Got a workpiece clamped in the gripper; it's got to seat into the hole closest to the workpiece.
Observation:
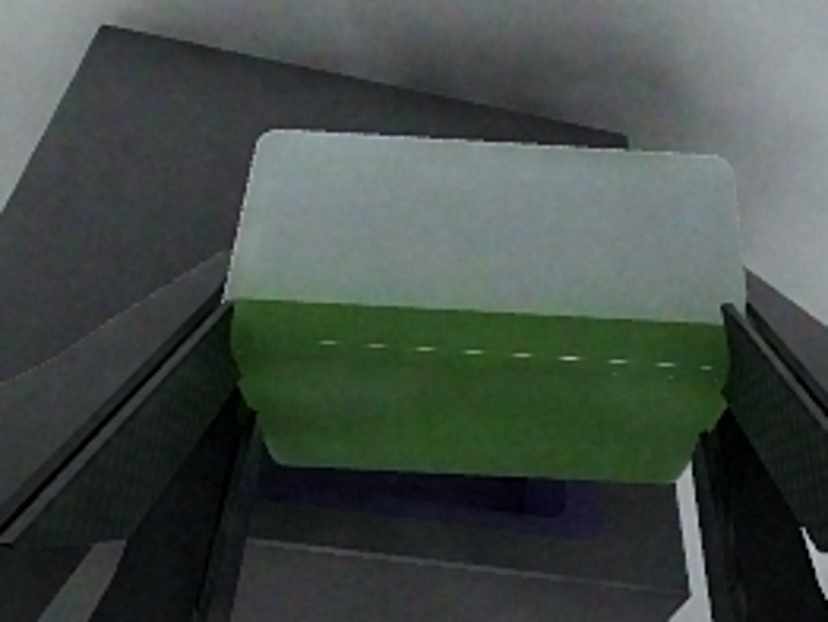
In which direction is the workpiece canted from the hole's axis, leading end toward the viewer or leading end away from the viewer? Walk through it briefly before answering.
If it were straight, the workpiece would be seen about 38° from end-on
It's seen about 23° from end-on
Its tail end leans 38 - 23 = 15° toward the viewer, so its leading end points away from the viewer
=> Away

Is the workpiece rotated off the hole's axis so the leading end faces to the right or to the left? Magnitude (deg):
8° right
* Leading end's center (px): (481, 381)
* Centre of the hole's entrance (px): (377, 403)
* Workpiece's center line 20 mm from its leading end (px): (487, 315)
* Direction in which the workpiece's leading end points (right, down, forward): [-0.06, 0.54, 0.84]
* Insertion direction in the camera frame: [-0.27, 0.69, 0.67]
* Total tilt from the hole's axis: 18°
